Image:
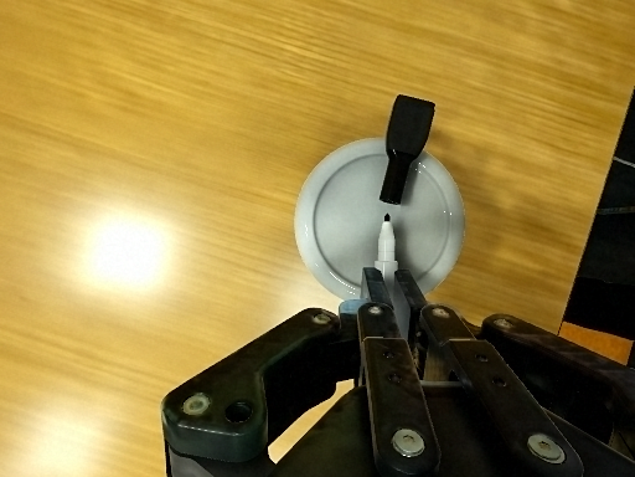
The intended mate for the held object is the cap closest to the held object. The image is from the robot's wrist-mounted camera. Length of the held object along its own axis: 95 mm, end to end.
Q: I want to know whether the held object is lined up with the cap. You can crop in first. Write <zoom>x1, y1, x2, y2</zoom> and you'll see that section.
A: <zoom>300, 170, 430, 300</zoom>
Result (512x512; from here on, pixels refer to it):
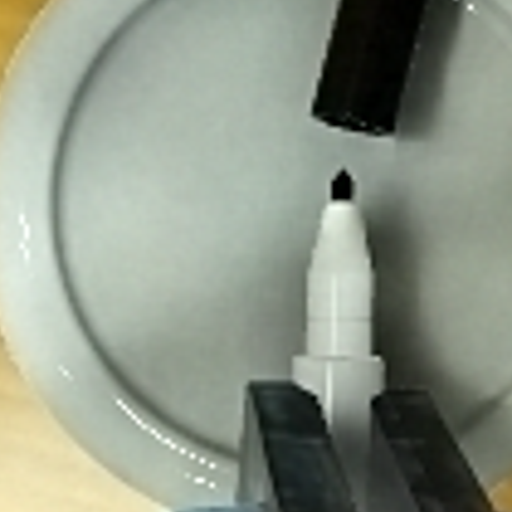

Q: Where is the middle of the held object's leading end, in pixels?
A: (343, 167)

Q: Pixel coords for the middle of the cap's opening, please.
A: (351, 126)

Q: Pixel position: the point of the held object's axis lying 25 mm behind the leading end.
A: (337, 392)

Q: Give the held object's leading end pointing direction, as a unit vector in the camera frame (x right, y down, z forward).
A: [0.03, -1.00, 0.04]

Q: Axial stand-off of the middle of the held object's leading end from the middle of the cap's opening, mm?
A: 5 mm

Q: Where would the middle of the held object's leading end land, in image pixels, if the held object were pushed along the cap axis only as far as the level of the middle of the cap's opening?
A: (354, 121)

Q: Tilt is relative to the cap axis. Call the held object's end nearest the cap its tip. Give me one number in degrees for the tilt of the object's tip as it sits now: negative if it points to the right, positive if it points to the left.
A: +13°

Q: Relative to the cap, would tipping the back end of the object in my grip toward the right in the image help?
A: No

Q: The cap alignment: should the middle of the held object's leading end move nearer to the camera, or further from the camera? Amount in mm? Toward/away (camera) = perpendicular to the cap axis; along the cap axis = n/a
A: Hard to tell from this view: probably between 4 mm nearer and 13 mm further. A closer look or another angle would help.
